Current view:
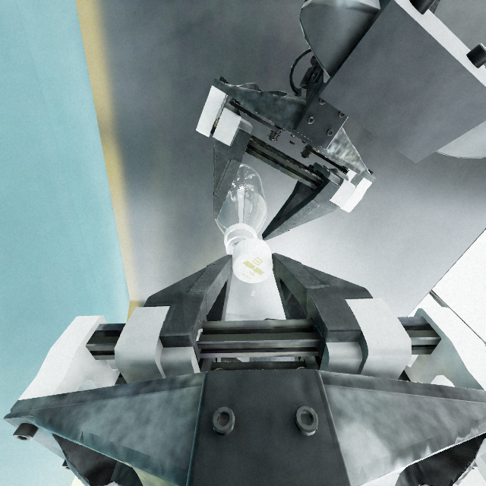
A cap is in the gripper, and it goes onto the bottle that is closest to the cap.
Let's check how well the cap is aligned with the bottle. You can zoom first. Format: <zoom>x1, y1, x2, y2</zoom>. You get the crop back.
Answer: <zoom>200, 200, 300, 300</zoom>
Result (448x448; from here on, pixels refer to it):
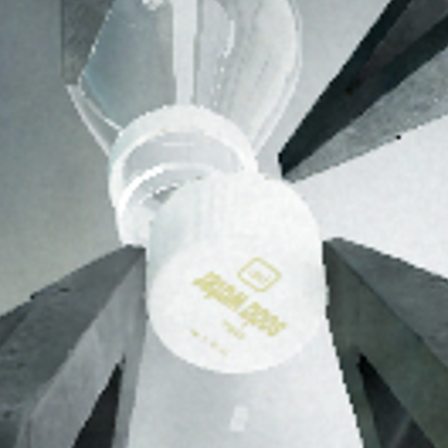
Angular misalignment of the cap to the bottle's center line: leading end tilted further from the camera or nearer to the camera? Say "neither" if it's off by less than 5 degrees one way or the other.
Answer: neither
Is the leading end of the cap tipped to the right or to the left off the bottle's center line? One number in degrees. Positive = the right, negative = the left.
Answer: 1
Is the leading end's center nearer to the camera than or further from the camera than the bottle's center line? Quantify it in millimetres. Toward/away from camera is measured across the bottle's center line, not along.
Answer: Nearer, 8.0 mm
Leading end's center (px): (233, 242)
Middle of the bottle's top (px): (182, 233)
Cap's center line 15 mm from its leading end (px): (235, 295)
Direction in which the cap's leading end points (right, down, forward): [0.01, -0.53, 0.85]
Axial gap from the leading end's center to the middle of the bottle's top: 14.8 mm
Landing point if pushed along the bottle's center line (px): (229, 196)
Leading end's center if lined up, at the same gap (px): (183, 280)
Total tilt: 2 degrees
